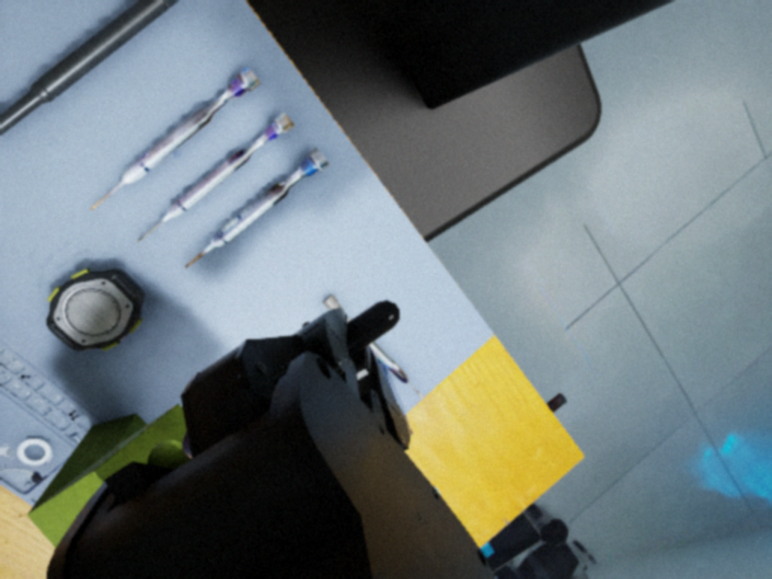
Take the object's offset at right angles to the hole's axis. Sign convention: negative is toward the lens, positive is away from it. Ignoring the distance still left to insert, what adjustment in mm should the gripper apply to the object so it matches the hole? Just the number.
3
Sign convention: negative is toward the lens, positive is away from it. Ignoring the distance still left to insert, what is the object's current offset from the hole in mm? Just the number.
-3
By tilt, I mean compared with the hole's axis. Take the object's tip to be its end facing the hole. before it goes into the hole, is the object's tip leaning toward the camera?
yes
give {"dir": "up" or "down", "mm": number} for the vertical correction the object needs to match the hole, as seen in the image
{"dir": "down", "mm": 2}
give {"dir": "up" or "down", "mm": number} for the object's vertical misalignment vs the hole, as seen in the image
{"dir": "up", "mm": 2}
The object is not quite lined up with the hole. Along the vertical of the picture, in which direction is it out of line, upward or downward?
Upward
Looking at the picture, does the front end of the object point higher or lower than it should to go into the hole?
lower
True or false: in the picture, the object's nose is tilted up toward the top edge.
False
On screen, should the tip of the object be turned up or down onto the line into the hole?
up
